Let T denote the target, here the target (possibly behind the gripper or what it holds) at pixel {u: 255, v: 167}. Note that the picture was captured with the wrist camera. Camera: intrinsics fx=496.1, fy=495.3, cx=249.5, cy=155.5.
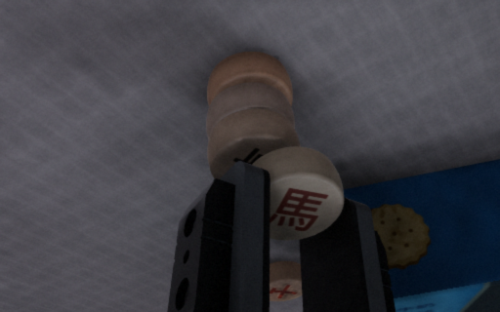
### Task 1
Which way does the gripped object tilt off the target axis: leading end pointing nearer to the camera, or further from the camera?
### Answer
further

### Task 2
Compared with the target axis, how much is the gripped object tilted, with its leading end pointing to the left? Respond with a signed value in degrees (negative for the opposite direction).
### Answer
1.8

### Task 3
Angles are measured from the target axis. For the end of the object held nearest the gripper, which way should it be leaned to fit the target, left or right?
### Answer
left

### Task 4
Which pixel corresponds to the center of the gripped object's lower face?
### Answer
(288, 180)

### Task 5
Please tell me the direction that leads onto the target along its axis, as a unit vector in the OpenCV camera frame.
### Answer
[-0.09, -0.76, 0.64]

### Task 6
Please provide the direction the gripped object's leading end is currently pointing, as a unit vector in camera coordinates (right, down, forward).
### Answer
[-0.10, -0.67, 0.74]

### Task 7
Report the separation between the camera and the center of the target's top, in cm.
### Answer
13.2 cm

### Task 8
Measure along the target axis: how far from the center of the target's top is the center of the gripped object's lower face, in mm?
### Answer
5.4 mm

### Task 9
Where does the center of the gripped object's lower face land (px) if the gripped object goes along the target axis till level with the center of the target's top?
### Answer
(285, 164)

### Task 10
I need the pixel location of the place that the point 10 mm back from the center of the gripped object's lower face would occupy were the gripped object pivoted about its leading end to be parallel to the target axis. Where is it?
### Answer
(294, 212)

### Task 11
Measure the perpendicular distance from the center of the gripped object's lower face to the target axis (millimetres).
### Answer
8.0
